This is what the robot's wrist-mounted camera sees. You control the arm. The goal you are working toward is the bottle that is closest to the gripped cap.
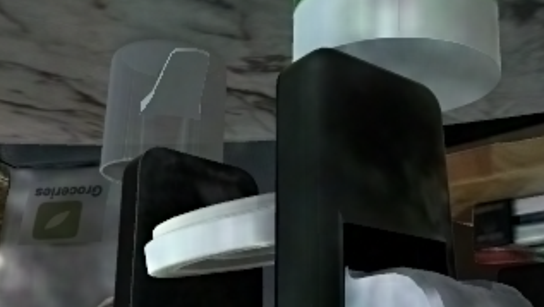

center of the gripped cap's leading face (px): [269, 212]
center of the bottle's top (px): [395, 83]
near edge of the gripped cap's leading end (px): [260, 193]
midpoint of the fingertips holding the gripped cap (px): [270, 121]
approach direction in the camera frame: [0.02, -0.96, 0.28]
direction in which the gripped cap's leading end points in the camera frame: [-0.18, -0.96, 0.19]
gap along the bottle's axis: 19.0 mm
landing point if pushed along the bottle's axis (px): [273, 80]

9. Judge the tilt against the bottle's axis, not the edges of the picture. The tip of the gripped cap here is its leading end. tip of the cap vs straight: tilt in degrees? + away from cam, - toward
-5°

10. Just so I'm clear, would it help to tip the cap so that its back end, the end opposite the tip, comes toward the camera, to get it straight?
Yes

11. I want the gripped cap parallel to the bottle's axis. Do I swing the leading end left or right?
right

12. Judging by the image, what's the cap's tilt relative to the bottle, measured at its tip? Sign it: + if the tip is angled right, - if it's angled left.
-11°

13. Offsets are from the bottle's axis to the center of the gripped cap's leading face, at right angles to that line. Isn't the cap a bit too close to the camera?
Yes
